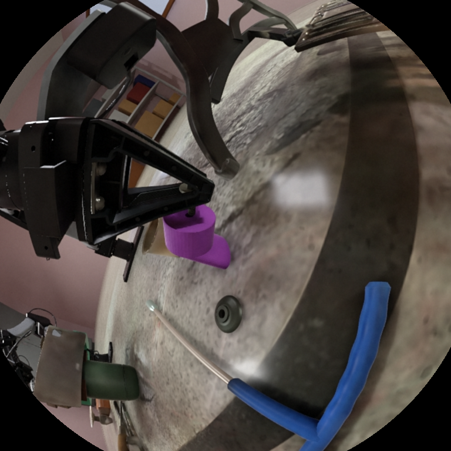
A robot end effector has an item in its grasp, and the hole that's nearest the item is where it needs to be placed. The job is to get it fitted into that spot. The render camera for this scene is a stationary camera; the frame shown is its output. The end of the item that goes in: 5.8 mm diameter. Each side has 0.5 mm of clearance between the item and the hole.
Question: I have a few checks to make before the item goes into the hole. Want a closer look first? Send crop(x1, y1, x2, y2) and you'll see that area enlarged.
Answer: crop(160, 160, 260, 260)
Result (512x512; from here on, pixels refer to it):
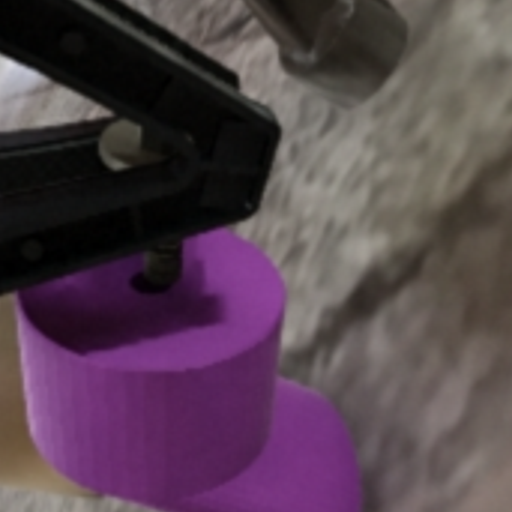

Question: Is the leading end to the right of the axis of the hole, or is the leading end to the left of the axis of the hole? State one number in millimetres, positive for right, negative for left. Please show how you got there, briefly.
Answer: Leading end at (162, 278), hole at (151, 282)
Gap along the axis ≈ 1.8 mm
Pushed straight in, it lands at (162, 287)
Its miss has a component of 11.7 px right
Scale that way ≈ 6.54 px/mm
Offset = 11.7 / 6.54 = 1.8 mm
Final answer: 1.8

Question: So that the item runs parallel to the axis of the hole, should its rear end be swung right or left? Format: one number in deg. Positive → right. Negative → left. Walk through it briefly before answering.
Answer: Leading end at (162, 278)
20 mm back along its center line: (169, 158)
If it were straight, that would be at (166, 158)
The difference has a component of 2.7 px right
At about 7.18 px/mm, that's 2.7 / 7.18 = 0.4 mm
Its rear end leans asin(0.4 / 20) = 1° that way, so its leading end points left
Final answer: -1

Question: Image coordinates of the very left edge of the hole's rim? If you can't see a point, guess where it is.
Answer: (129, 282)

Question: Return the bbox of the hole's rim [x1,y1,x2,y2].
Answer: [129, 270, 172, 294]

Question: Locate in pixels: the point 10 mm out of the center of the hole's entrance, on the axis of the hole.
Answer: (152, 225)

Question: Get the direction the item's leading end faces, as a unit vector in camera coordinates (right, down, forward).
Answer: [-0.15, 0.80, 0.59]
